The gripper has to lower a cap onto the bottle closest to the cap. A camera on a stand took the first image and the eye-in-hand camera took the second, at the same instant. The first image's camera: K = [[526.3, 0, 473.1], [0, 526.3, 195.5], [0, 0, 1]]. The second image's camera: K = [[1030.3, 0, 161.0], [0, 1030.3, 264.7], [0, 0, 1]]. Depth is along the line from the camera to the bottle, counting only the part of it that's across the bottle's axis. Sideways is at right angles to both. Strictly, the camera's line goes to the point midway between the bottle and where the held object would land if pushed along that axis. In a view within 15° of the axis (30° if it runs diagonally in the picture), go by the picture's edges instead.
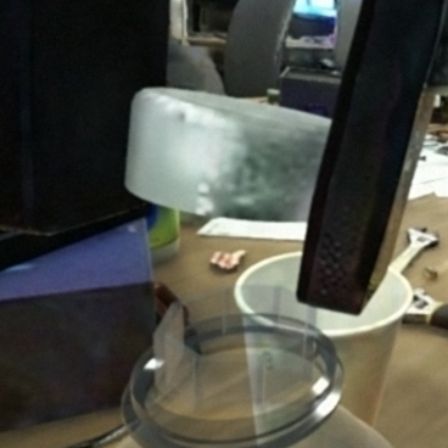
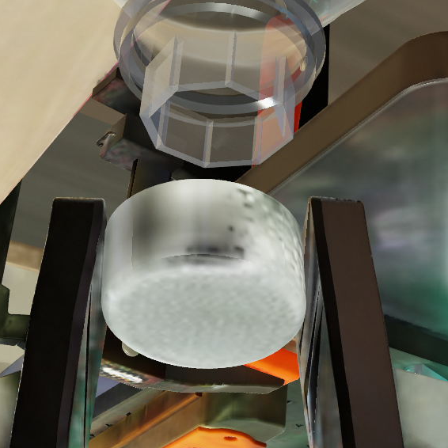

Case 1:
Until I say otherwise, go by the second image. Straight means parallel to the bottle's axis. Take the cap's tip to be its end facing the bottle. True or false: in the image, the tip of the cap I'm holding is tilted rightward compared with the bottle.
False
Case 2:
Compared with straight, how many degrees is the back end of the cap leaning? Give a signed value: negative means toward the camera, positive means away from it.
-8°
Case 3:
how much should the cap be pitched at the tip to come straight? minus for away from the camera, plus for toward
+8°
